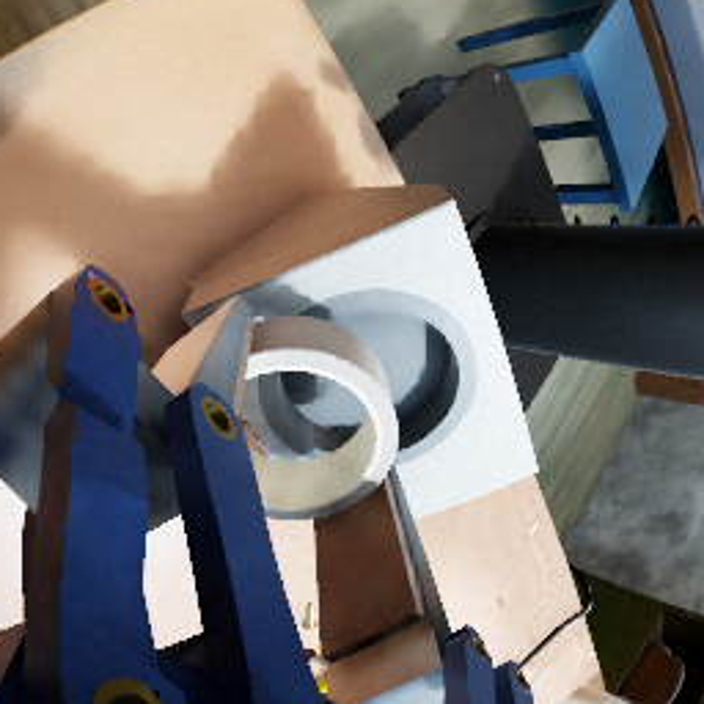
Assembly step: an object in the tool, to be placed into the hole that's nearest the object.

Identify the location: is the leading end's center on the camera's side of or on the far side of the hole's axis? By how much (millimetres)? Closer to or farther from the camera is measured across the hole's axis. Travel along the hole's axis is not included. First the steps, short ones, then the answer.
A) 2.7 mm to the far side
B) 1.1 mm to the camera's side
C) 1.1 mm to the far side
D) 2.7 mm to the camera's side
Leading end at (293, 401), hole at (369, 389)
Gap along the axis ≈ 7.0 mm
Pushed straight in, it lands at (294, 385)
Its miss has a component of 8.8 px towards the camera
Scale that way ≈ 3.22 px/mm
Offset = 8.8 / 3.22 = 2.7 mm
Answer: D
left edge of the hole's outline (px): (277, 395)
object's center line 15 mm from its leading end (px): (291, 436)
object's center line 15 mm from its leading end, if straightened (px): (290, 441)
